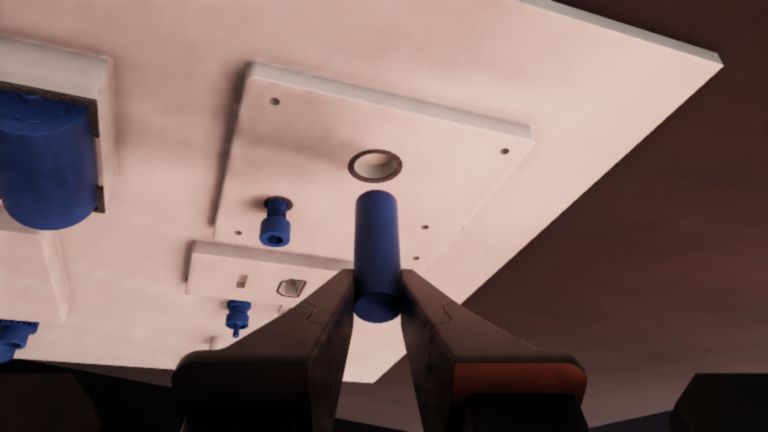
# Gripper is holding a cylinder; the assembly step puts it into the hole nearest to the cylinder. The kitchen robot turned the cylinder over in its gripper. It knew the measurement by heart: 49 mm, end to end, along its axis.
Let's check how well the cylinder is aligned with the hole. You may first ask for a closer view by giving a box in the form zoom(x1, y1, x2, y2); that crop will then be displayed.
zoom(220, 120, 480, 380)
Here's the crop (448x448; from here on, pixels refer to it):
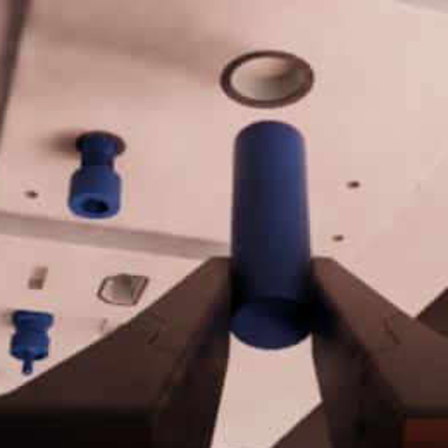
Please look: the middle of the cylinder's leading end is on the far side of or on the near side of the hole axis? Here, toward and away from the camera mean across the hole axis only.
Near side
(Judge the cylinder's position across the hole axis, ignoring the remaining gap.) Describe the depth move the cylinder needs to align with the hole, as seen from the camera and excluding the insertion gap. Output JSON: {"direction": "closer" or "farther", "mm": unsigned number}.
{"direction": "farther", "mm": 2}
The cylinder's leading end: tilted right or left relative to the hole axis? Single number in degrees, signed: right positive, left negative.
1
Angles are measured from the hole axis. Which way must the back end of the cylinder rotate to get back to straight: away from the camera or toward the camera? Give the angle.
Away from the camera, 13°
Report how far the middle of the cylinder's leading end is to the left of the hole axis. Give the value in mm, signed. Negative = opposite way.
0
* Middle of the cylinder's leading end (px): (269, 145)
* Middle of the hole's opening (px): (267, 80)
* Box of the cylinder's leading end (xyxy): [233, 118, 305, 171]
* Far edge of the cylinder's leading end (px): (270, 172)
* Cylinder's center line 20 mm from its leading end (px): (270, 211)
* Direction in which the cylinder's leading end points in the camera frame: [-0.01, -0.69, 0.72]
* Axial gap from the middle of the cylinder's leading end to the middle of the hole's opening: 20 mm
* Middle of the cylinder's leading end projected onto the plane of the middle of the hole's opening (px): (266, 74)
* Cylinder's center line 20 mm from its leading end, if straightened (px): (272, 225)
